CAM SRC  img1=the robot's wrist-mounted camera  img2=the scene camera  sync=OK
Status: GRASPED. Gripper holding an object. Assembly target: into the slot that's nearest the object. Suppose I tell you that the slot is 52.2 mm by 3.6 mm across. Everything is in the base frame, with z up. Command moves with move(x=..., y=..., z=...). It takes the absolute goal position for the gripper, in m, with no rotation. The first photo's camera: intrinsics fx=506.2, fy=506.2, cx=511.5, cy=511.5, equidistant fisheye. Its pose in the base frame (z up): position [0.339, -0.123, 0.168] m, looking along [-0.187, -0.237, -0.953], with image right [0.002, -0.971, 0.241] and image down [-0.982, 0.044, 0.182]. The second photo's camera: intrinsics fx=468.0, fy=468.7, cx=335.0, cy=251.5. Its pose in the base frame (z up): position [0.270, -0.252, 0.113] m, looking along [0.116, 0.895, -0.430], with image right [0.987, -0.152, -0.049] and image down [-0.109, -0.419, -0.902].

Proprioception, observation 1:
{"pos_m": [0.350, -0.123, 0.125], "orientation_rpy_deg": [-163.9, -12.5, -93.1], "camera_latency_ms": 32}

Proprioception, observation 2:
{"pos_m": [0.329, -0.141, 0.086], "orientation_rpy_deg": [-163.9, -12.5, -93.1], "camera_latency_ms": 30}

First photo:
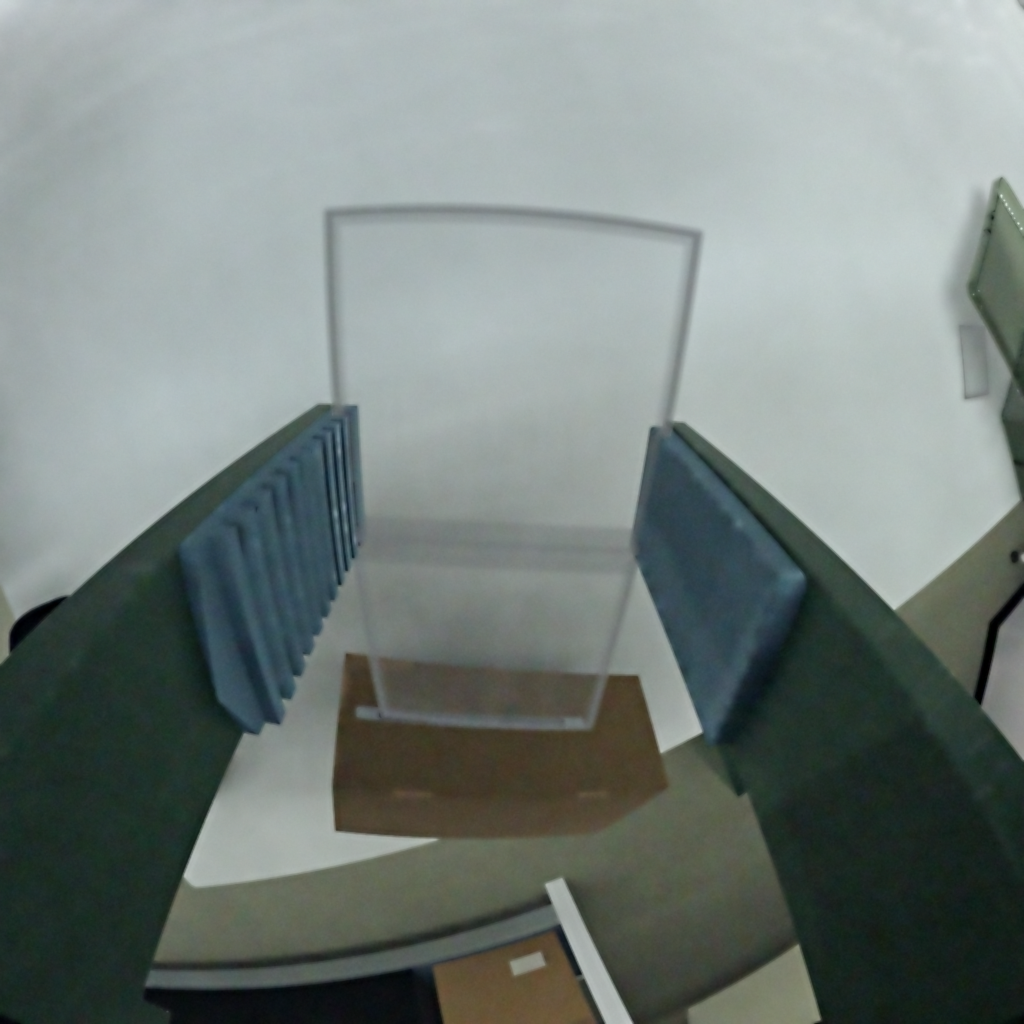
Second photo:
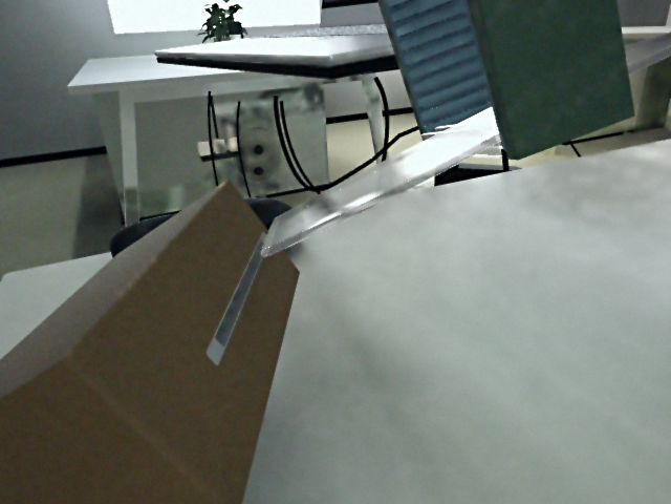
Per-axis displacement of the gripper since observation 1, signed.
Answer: [-0.021, -0.018, -0.039]
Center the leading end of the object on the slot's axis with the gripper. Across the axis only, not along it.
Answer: move(x=0.333, y=-0.143, z=0.079)
